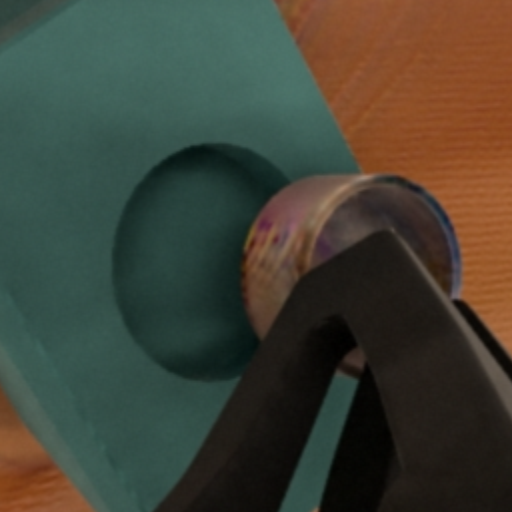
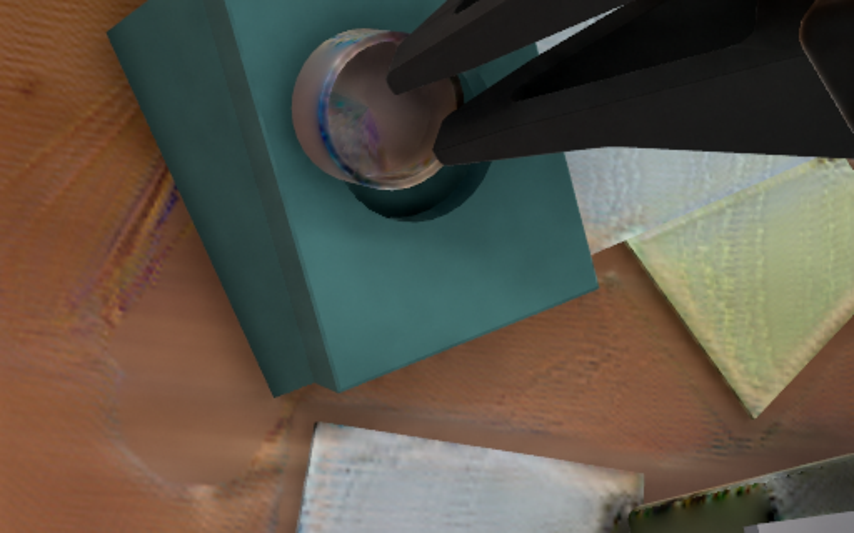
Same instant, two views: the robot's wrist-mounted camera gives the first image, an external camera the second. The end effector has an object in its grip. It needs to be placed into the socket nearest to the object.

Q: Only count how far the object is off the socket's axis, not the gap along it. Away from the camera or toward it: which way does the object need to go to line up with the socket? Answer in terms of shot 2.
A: away
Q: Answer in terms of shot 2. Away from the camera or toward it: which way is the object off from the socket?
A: toward
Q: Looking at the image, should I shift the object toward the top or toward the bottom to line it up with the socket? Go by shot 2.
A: Shift it toward the bottom of the image.
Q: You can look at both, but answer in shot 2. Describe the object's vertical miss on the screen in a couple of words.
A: Too far up
